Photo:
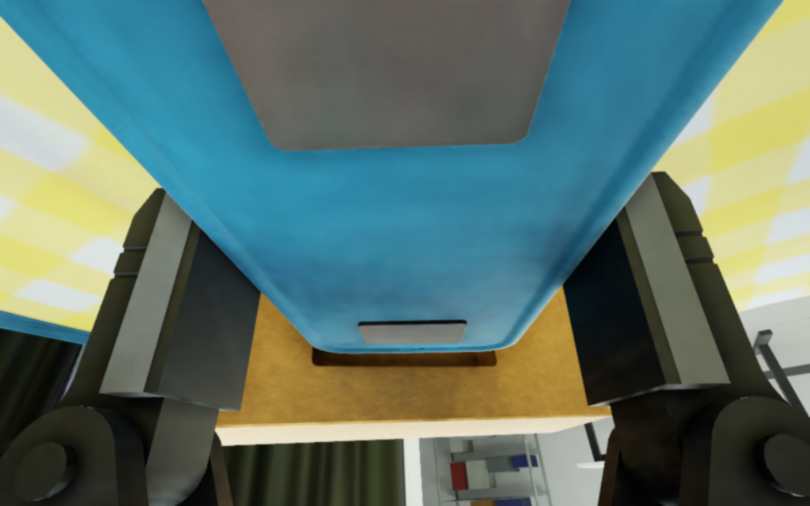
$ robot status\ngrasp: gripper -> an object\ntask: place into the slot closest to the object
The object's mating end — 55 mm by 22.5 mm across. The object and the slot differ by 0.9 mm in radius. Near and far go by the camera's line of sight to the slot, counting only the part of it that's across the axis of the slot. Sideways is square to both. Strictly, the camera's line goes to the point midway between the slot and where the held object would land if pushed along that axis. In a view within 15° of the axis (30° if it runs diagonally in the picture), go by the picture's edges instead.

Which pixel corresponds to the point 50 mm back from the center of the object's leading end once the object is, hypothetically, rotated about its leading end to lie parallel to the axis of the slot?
(477, 213)
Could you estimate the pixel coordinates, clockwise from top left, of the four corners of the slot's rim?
(316, 288), (484, 296), (497, 366), (311, 366)
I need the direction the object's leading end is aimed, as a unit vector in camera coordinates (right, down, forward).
[0.04, 0.48, 0.88]
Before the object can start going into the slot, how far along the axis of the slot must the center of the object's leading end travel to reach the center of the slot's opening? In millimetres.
8.2 mm
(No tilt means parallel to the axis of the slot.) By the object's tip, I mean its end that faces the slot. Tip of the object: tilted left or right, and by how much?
Right by 11°
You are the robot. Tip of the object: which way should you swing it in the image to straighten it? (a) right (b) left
b
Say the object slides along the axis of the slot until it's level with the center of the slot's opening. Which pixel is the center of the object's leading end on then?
(407, 326)
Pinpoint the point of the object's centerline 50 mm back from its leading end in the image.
(408, 225)
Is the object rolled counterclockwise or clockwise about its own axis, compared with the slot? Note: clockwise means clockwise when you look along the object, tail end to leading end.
clockwise
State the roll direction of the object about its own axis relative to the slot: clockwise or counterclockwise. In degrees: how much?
clockwise, 3°
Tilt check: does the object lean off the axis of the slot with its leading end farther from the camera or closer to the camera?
farther
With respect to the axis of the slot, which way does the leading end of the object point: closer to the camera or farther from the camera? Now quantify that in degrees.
farther, 11°
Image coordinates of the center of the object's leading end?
(413, 316)
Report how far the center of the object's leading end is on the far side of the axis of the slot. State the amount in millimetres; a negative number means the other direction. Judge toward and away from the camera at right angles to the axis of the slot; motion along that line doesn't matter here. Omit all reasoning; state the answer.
+0.4
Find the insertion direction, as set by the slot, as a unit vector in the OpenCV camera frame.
[-0.22, 0.53, 0.82]
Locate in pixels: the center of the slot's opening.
(407, 327)
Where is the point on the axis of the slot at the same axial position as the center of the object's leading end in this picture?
(413, 317)
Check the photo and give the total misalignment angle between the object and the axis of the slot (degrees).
16°
